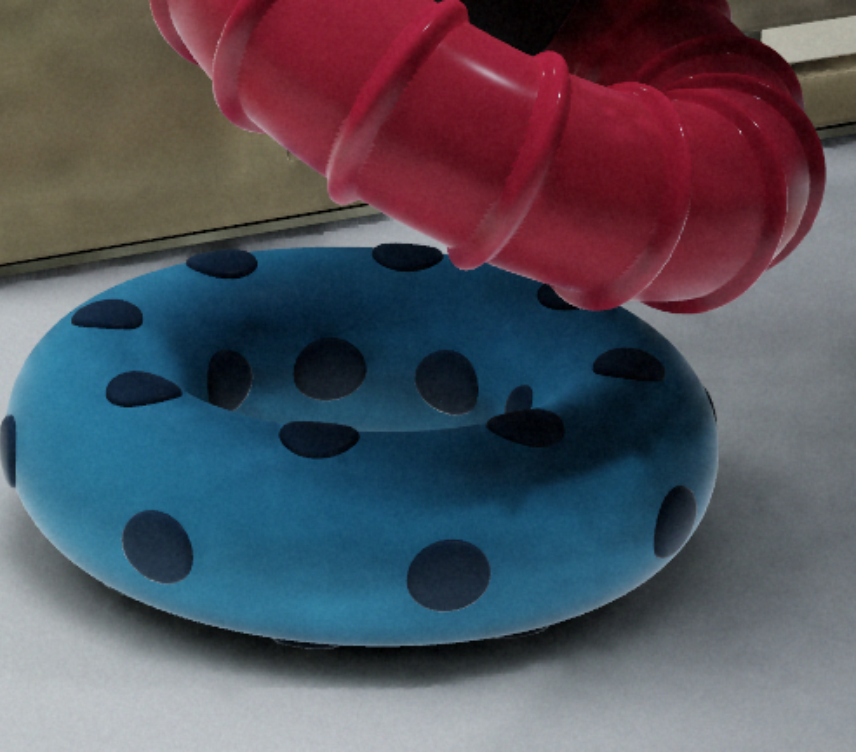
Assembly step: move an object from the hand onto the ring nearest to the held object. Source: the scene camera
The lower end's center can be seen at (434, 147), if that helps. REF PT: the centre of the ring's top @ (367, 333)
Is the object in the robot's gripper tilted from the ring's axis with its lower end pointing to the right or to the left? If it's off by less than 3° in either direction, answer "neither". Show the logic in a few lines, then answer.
Lower end at (434, 147)
20 mm back along its center line: (503, 20)
If it were straight, that would be at (441, 2)
The difference has a component of 63.2 px to the right
At about 7.61 px/mm, that's 63.2 / 7.61 = 8.3 mm
Its top leans asin(8.3 / 20) = 25° that way, so its lower end points to the left
Answer: Left

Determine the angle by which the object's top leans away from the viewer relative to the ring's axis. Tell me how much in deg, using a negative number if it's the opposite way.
-3

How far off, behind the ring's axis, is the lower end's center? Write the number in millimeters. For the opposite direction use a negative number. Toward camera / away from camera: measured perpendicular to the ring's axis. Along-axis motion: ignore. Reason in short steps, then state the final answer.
Lower end at (434, 147), ring at (367, 333)
Gap along the axis ≈ 25.7 mm
Pushed straight on, it lands at (426, 327)
Its miss has a component of 9.0 px away from the viewer
Scale that way ≈ 2.6 px/mm
Offset = 9.0 / 2.6 = 3.5 mm
Answer: 3.5

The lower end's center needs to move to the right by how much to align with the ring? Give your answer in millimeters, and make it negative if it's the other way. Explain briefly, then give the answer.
Lower end at (434, 147), ring at (367, 333)
Gap along the axis ≈ 25.7 mm
Pushed straight on, it lands at (426, 327)
Its miss has a component of 59.1 px to the right
Scale that way ≈ 7.39 px/mm
Offset = 59.1 / 7.39 = 8.0 mm
Answer: -8.0
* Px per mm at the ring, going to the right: 7.4
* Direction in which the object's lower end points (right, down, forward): [-0.43, 0.81, 0.40]
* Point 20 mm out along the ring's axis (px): (372, 193)
